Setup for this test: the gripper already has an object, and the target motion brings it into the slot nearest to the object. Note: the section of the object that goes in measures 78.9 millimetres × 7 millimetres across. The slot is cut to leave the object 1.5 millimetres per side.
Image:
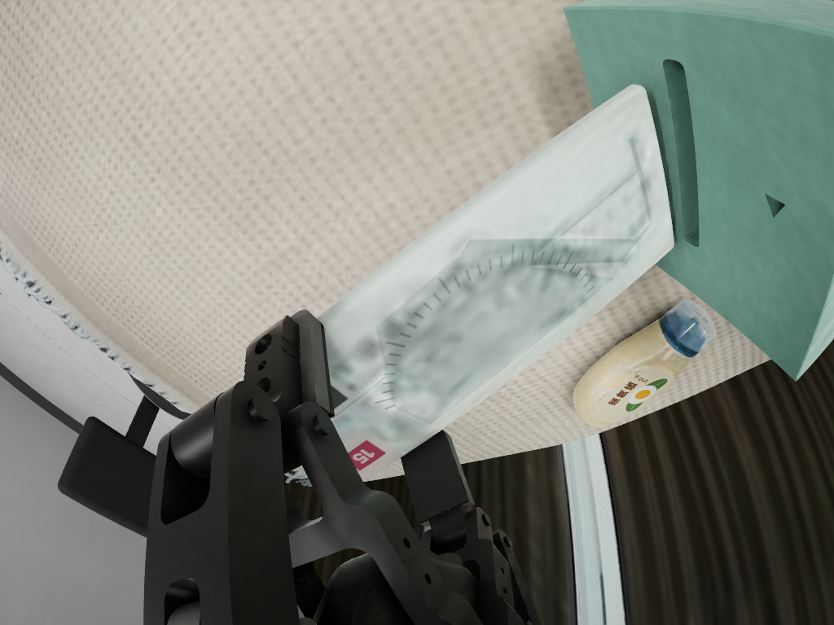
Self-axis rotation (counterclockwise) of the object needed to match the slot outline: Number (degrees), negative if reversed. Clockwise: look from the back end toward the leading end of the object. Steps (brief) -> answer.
Across its leading end, its midline runs from (640, 83) to (671, 242)
Matched to the slot, that would run from (638, 82) to (672, 243)
So it's rolled about 1° clockwise
Answer: 1
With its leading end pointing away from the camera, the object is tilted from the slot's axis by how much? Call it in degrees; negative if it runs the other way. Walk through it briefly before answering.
If it were straight, the object would be seen about 54° from end-on
It's seen about 56° from end-on
Its back end leans 56 - 54 = 2° away from the camera, so its leading end points toward the camera
Answer: -2
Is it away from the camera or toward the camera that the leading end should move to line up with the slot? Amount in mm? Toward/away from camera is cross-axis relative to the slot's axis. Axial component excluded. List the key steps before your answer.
Leading end at (660, 172), slot at (686, 162)
Gap along the axis ≈ 7.9 mm
Pushed straight in, it lands at (673, 164)
Its miss has a component of 12.6 px away from the camera
Scale that way ≈ 1.49 px/mm
Offset = 12.6 / 1.49 = 8.5 mm
Answer: toward, 8.5 mm
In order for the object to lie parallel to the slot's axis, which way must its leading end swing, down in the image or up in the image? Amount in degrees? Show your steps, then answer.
Leading end at (660, 172)
50 mm back along its center line: (570, 243)
If it were straight, that would be at (563, 230)
The difference has a component of 14.4 px down in the image
At about 2.83 px/mm, that's 14.4 / 2.83 = 5.1 mm
Its back end leans asin(5.1 / 50) = 6° that way, so its leading end points up in the image
Answer: down, 6 degrees
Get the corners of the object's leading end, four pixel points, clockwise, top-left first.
(633, 81), (646, 84), (676, 246), (666, 239)
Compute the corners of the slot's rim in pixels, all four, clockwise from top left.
(661, 58), (683, 61), (699, 249), (683, 239)
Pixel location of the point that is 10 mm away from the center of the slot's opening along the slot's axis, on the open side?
(670, 172)
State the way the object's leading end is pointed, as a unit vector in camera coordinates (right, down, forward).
[0.80, -0.60, -0.06]
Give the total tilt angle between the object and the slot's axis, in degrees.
6 degrees
